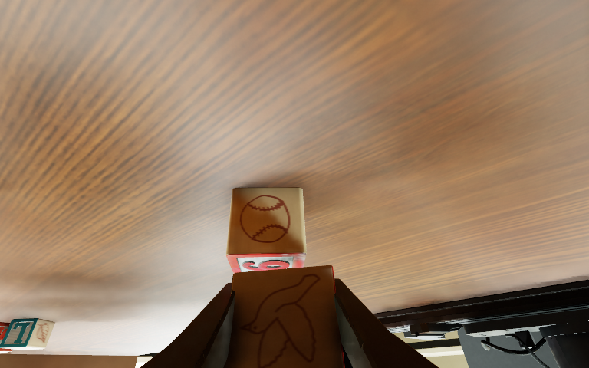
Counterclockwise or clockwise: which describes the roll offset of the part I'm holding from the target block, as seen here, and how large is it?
Counterclockwise, 10°.

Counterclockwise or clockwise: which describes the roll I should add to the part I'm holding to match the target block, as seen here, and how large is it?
Clockwise, 10°.

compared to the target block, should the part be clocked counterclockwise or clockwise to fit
clockwise

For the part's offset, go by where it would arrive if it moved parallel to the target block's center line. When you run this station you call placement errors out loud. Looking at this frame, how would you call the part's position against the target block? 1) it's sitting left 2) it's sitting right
2

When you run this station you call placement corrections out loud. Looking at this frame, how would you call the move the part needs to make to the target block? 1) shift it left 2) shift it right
1

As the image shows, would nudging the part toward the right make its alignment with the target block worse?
Yes

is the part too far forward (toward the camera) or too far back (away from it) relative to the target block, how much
too far forward, 16 mm

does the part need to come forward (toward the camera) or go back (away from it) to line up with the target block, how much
back, 16 mm

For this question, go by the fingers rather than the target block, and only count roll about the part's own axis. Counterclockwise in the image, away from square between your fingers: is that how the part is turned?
Yes

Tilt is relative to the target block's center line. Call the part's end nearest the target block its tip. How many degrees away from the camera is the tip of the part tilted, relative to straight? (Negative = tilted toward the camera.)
7°

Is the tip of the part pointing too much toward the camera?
No
